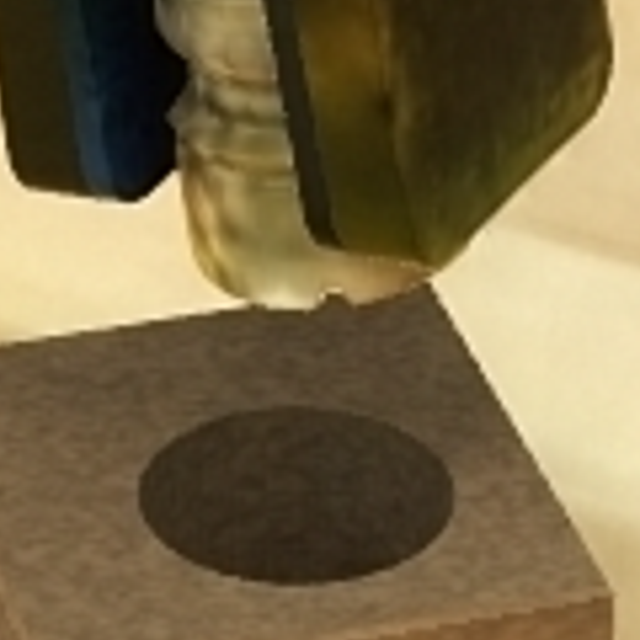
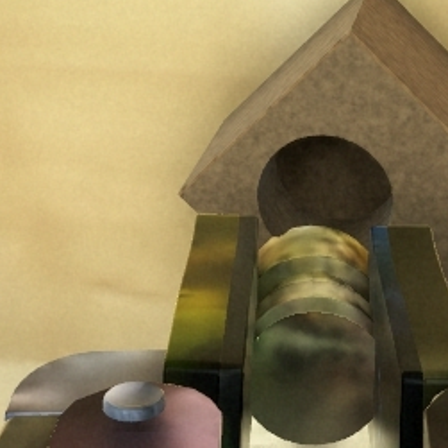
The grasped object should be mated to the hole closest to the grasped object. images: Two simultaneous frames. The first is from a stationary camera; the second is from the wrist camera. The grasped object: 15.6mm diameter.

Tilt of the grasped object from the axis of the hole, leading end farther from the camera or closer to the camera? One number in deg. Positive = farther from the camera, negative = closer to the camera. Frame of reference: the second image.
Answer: +4
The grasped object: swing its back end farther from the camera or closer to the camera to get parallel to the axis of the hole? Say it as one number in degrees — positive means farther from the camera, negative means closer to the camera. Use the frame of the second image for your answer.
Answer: +4
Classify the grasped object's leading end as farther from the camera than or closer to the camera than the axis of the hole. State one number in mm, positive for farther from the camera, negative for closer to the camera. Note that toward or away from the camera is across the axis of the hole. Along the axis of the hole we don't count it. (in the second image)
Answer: +4.8
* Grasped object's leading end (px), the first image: (340, 250)
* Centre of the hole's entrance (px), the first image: (296, 494)
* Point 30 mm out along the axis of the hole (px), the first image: (301, 6)
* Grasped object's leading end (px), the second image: (312, 284)
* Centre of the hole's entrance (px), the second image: (324, 200)
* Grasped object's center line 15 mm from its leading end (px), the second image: (314, 346)
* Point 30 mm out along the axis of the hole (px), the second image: (284, 317)
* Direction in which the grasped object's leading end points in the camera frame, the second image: [-0.01, -0.28, 0.96]
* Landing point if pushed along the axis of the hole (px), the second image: (326, 238)
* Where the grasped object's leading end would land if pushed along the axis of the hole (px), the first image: (338, 447)
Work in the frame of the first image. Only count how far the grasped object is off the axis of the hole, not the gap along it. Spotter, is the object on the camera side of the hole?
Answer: No
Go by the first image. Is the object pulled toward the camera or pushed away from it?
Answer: pushed
